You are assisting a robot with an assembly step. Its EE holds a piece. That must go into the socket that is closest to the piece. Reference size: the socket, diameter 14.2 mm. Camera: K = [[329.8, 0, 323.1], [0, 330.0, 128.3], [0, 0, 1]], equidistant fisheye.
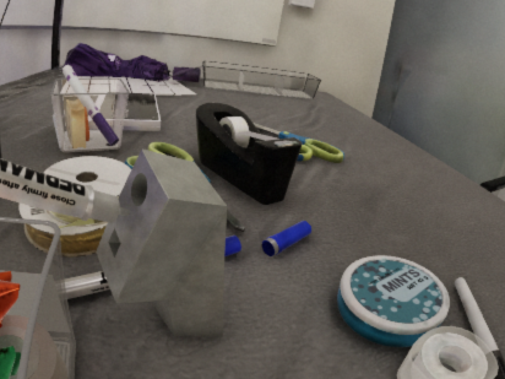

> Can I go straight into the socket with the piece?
Not yet. Tilt the piece's back end 4 degrees toward the bottom of the picture and 3 degrees further from the camera, pivoting on its leading end. Shift the piece 1.0 cm toward the top of the picture and 0.3 cm nearer to the camera. Then push it straight in.
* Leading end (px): (129, 212)
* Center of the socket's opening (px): (138, 189)
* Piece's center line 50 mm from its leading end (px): (19, 183)
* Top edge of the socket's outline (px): (140, 172)
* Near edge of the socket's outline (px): (147, 190)
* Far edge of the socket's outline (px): (131, 188)
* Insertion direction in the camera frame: [0.48, 0.26, 0.84]
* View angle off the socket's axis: 61 degrees
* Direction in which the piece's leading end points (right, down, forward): [0.43, 0.33, 0.84]
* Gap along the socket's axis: 0.2 cm
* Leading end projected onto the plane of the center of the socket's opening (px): (133, 213)
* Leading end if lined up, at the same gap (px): (135, 188)
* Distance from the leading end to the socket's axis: 1.1 cm
